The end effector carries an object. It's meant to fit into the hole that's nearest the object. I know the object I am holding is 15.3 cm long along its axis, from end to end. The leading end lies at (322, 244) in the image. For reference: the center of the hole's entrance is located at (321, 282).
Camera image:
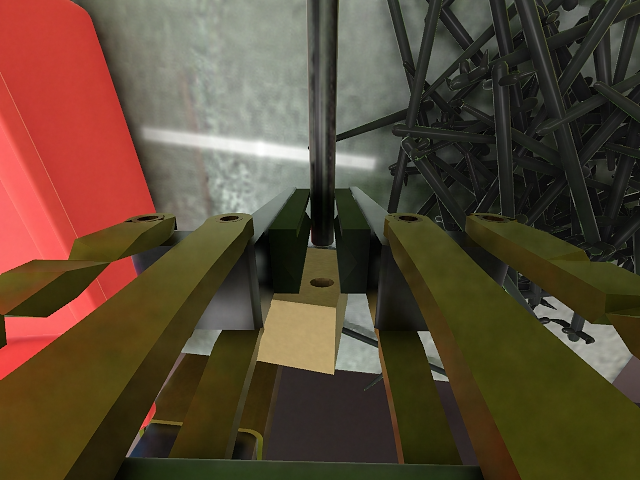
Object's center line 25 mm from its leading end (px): (322, 200)
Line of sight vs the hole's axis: 60°
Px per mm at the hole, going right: 1.7
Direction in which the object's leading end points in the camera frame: [0.00, 0.91, 0.41]
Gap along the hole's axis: 25.3 mm
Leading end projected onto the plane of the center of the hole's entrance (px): (322, 283)
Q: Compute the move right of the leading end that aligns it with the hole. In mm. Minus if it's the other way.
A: -0.1
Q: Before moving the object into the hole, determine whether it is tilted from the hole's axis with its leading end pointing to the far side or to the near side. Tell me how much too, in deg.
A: 3° to the far side
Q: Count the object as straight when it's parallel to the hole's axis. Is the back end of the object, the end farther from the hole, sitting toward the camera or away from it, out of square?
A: Toward the camera
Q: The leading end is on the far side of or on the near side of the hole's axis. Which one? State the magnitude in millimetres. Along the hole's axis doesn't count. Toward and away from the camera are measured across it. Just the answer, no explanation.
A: 1.5 mm to the near side
